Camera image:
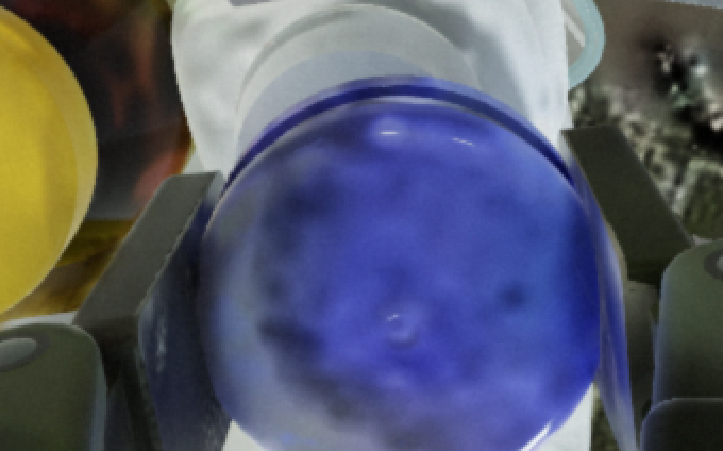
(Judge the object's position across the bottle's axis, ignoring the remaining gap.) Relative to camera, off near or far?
Far
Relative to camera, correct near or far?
Near
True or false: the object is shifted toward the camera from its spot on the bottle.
False
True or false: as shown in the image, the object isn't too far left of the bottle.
True
